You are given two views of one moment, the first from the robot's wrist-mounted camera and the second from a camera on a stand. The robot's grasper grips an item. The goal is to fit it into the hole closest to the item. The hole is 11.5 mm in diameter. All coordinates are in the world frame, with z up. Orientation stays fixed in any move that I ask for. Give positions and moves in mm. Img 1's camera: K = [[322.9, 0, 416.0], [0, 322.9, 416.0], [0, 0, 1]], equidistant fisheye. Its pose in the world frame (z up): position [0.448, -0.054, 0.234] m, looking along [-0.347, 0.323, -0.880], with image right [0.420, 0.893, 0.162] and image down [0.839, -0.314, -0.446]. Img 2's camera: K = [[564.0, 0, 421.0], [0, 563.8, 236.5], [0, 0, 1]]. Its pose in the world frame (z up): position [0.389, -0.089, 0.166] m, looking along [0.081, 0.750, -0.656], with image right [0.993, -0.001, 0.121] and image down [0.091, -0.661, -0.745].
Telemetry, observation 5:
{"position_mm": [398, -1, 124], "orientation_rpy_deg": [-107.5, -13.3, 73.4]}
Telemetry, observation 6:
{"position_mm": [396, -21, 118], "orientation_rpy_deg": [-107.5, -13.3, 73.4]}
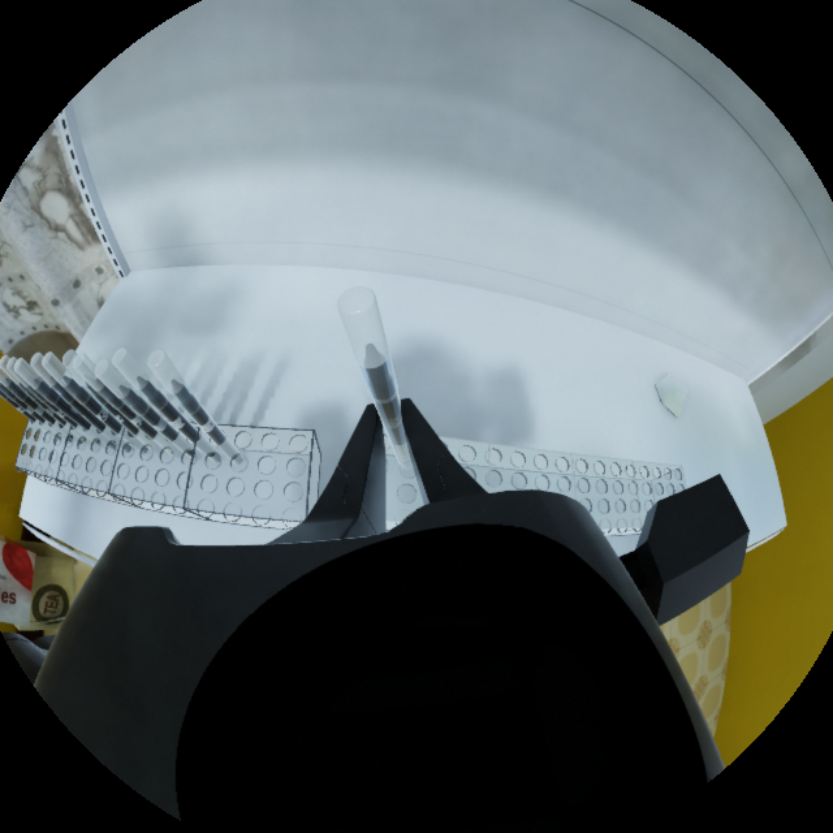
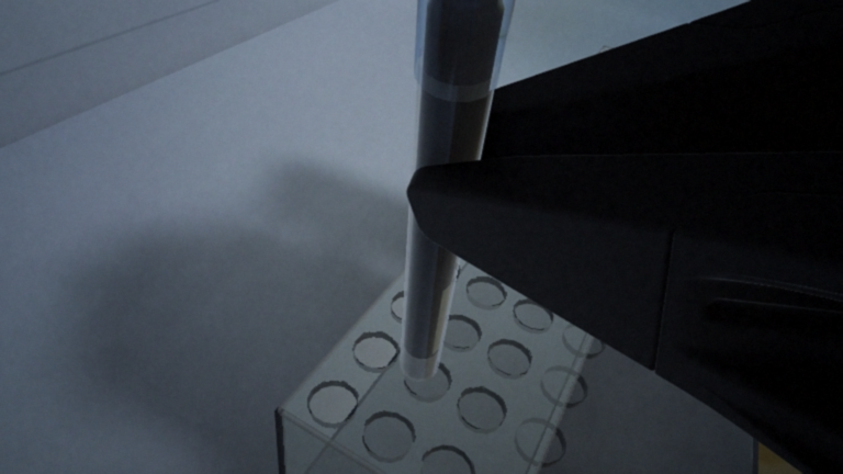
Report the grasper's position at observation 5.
[398, -1, 124]
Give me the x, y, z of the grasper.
[396, -21, 118]
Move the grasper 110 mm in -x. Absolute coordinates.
[286, -21, 118]
